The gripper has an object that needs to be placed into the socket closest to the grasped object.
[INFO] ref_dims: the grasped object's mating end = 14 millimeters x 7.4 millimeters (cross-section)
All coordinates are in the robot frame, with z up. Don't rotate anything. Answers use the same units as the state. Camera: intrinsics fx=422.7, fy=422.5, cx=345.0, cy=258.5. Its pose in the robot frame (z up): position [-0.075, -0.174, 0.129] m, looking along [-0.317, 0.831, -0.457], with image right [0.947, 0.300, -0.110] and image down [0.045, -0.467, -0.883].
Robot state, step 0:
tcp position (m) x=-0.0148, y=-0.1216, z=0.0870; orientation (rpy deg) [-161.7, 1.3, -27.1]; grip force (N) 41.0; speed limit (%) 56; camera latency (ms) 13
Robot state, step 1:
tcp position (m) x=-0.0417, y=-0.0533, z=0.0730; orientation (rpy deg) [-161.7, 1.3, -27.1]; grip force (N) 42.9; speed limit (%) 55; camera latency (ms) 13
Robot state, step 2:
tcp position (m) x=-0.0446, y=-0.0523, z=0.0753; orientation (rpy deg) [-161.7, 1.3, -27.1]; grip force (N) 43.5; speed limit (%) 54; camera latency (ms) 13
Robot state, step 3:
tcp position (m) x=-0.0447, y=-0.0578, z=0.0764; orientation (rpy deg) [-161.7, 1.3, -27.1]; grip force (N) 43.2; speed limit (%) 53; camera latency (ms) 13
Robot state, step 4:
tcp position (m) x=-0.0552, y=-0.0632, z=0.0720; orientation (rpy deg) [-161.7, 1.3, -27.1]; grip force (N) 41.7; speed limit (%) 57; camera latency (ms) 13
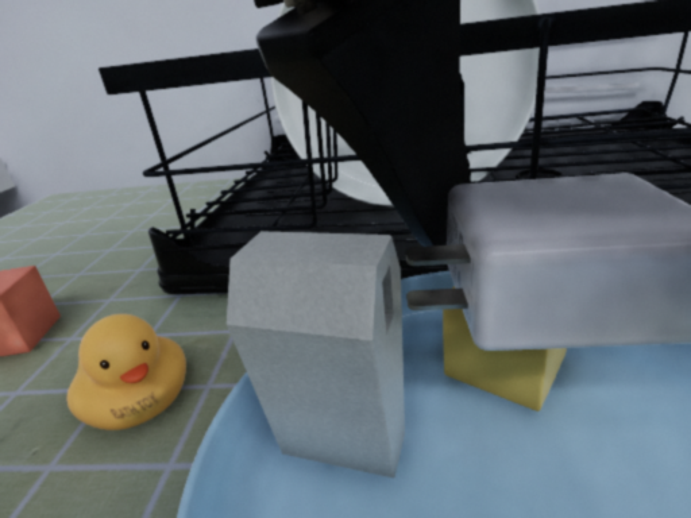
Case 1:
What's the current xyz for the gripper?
x=-0.0552, y=-0.0632, z=0.0720
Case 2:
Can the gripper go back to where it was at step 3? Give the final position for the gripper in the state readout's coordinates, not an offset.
x=-0.0447, y=-0.0578, z=0.0764
